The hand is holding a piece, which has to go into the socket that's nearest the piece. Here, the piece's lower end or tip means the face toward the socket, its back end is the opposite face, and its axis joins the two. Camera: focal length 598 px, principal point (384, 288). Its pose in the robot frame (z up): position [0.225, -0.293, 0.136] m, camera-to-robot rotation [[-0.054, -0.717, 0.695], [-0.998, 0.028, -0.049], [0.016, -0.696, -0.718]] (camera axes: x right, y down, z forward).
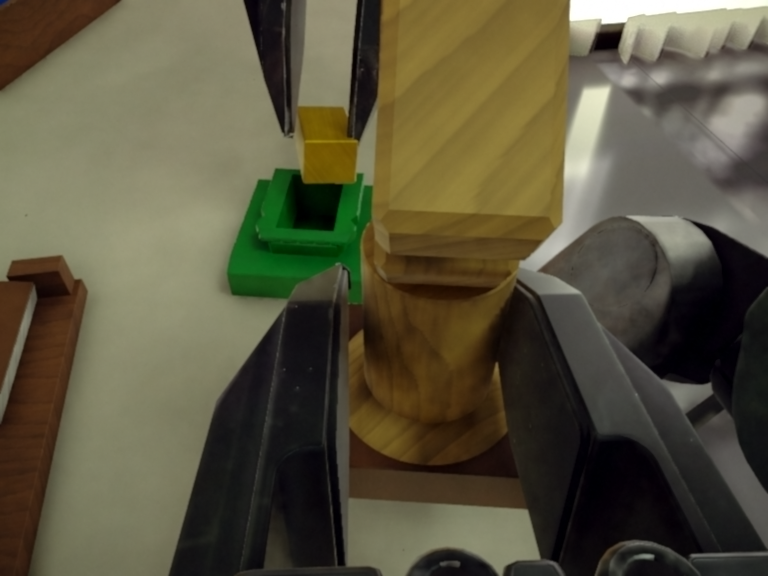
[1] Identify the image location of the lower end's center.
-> (324, 164)
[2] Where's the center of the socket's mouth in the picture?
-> (311, 201)
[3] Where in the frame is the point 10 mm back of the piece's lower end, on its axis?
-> (325, 135)
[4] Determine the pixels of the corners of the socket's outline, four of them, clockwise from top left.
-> (291, 174), (345, 177), (334, 231), (275, 228)
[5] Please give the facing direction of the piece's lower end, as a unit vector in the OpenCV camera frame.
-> [-0.10, 0.78, 0.62]
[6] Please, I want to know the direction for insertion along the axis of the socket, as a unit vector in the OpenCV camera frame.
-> [-0.02, 0.70, 0.72]
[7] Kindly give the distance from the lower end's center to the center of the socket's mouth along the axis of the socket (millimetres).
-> 6.1 mm
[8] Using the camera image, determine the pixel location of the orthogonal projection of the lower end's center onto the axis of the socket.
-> (310, 185)
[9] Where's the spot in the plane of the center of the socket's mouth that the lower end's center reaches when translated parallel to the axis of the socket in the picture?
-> (325, 180)
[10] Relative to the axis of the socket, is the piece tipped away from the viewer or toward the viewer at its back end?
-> away
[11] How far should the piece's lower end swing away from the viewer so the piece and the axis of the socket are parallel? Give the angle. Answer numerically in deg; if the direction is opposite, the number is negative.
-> 6.7
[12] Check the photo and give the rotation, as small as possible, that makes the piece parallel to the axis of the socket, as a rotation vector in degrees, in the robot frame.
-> [-5, -7, 0]
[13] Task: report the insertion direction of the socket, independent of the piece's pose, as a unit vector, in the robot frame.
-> [0.00, 0.00, -1.00]
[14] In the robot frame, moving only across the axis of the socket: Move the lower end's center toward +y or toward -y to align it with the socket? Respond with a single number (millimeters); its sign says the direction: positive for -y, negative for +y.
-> -4.1
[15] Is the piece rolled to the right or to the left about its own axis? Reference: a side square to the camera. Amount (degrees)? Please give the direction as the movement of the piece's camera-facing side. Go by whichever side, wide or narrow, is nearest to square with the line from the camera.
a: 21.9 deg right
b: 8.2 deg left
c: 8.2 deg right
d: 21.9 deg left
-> c
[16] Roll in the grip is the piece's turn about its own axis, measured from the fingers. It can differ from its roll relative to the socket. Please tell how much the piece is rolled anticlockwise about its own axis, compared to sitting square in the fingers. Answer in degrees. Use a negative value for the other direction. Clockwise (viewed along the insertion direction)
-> 15.6
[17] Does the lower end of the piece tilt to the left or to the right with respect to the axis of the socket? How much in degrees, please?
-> left, 5.4 deg
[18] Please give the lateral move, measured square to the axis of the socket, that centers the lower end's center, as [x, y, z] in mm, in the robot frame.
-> [-10.9, 4.1, 0.0]
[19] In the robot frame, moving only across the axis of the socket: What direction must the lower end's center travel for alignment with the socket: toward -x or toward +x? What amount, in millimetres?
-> -x, 10.9 mm
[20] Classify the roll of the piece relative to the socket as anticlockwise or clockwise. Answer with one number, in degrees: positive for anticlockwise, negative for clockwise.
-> 15.4
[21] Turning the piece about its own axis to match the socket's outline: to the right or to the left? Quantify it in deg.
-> left, 15.4 deg
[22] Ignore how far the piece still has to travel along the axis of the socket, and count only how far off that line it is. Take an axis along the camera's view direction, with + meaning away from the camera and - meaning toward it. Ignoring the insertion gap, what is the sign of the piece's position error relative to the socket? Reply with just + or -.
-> +
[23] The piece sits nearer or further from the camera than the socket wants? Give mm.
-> Further, 10.6 mm.
